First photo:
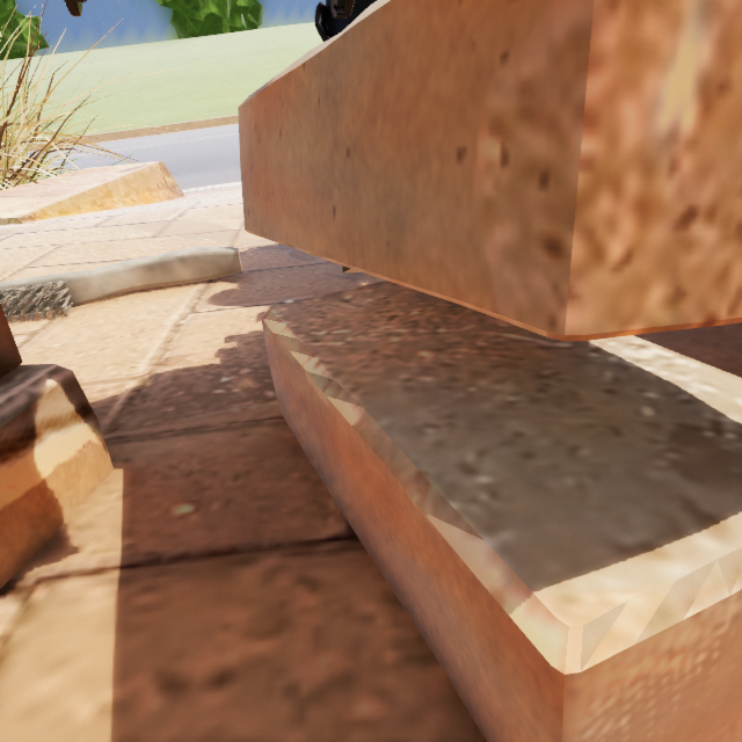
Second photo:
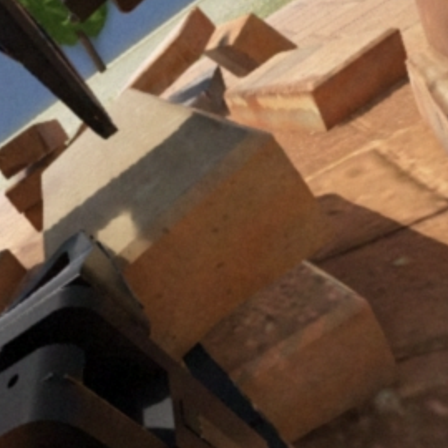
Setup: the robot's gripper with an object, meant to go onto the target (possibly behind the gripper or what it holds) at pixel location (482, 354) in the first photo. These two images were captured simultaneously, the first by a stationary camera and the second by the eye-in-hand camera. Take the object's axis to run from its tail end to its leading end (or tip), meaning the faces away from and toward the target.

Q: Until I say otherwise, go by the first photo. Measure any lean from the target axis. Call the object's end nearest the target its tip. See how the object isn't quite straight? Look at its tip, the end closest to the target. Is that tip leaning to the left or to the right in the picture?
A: Left
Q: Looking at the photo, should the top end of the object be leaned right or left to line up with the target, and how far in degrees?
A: Left, 5°
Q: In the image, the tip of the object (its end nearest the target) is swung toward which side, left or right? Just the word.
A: left
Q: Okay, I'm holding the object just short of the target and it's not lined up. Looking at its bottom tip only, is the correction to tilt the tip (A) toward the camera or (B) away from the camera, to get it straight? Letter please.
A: B
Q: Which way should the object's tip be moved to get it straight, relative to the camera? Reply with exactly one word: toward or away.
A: away
